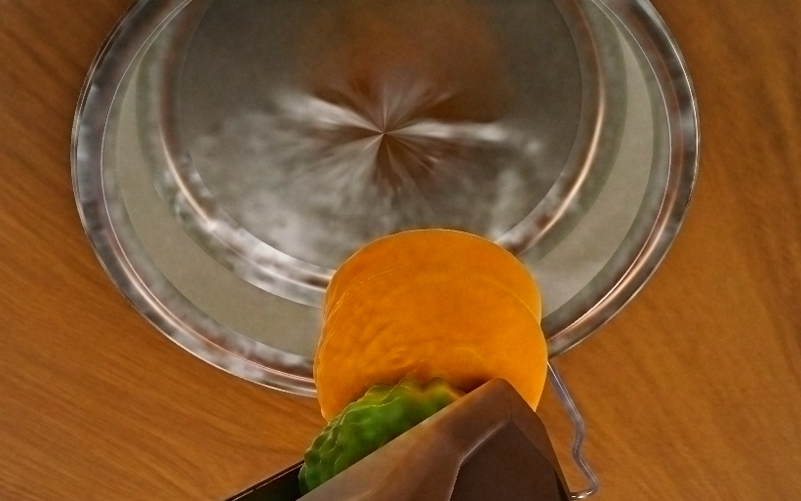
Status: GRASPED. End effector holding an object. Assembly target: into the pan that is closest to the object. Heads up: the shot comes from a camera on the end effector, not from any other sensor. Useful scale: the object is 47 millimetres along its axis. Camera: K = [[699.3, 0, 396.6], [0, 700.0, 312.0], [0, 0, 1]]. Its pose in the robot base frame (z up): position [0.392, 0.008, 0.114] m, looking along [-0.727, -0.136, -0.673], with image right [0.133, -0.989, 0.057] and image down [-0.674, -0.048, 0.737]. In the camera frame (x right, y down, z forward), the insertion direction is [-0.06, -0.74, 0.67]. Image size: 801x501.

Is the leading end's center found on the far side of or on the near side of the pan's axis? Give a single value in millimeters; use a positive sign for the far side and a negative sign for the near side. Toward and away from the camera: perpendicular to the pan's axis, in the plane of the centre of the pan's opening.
16.9
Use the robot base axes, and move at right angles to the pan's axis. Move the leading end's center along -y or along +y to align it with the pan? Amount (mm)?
8.7 mm +y
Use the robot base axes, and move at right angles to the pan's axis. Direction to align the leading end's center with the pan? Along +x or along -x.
+x
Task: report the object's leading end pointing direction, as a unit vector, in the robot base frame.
[-0.08, -0.10, -0.99]
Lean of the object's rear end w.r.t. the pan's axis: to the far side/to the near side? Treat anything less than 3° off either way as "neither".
Near side
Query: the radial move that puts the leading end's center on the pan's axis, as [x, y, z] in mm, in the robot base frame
[15.3, 8.7, 0.0]
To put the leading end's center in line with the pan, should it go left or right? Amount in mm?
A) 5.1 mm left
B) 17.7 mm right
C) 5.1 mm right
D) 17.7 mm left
A
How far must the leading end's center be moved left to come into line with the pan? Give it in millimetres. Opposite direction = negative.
5.1
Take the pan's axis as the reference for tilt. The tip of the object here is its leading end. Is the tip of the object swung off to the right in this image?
Yes.
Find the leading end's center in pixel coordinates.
[430, 313]
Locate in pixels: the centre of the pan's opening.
[391, 229]
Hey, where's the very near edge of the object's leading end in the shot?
[424, 224]
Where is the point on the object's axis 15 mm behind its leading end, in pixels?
[431, 377]
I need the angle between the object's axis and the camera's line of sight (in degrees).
42.6
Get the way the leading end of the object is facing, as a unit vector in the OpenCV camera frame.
[0.03, -0.68, 0.74]
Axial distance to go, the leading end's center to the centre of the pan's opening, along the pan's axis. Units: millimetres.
3.8 mm
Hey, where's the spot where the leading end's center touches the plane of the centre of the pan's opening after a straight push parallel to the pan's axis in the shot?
[428, 298]
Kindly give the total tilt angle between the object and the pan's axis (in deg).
7.2
